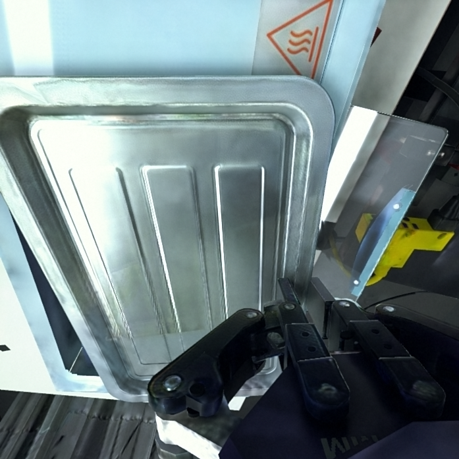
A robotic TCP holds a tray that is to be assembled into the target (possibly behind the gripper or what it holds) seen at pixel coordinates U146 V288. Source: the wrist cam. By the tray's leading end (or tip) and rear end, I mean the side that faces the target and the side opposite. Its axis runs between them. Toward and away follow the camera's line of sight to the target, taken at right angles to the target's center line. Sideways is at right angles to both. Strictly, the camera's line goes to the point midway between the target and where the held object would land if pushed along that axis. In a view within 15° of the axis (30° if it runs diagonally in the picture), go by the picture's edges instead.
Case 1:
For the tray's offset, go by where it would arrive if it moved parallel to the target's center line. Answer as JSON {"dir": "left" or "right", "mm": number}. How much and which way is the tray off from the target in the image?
{"dir": "right", "mm": 26.0}
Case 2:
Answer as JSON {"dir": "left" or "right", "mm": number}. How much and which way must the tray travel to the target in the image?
{"dir": "left", "mm": 26.0}
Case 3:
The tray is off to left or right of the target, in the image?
Right
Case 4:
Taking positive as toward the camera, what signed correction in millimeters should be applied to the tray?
-16.8 mm
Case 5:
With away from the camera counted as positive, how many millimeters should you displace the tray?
16.8 mm
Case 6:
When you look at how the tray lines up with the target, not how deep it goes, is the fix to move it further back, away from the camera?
Yes
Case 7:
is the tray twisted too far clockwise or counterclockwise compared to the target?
counterclockwise
